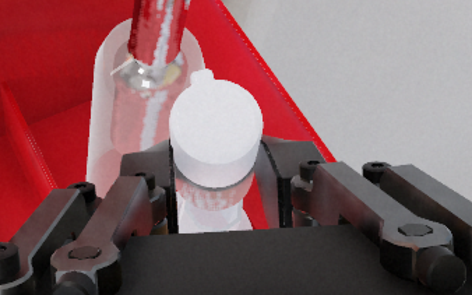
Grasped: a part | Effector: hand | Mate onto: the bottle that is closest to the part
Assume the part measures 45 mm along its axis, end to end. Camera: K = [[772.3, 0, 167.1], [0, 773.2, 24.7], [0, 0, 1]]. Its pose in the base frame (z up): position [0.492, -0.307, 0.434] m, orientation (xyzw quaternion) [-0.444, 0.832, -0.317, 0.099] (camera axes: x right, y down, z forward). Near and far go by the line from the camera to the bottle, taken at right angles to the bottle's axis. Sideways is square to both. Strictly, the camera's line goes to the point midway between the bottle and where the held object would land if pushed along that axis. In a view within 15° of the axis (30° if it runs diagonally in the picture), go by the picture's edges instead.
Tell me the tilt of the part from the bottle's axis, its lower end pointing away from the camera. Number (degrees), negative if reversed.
13
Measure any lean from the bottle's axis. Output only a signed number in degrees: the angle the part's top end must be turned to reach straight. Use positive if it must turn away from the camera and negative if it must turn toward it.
13
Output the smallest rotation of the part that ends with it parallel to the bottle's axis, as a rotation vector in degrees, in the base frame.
[13, 4, 0]
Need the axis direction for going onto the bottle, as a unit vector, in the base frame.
[0.00, 0.00, -1.00]
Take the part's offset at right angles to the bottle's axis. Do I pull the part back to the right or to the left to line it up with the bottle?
right
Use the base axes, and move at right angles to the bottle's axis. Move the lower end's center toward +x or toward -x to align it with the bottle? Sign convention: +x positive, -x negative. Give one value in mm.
-2.9
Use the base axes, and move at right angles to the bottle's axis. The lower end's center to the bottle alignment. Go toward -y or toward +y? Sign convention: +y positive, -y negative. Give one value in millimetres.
-2.7
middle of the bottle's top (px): [213, 204]
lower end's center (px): [212, 171]
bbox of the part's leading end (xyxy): [171, 132, 253, 211]
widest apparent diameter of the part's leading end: 82 px
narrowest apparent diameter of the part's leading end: 79 px
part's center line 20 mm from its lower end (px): [213, 150]
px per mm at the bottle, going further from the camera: 2.8
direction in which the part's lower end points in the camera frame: [0.03, 0.46, 0.89]
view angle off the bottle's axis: 27°
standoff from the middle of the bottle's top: 21.2 mm
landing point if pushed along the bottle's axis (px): [201, 201]
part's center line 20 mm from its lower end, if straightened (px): [223, 138]
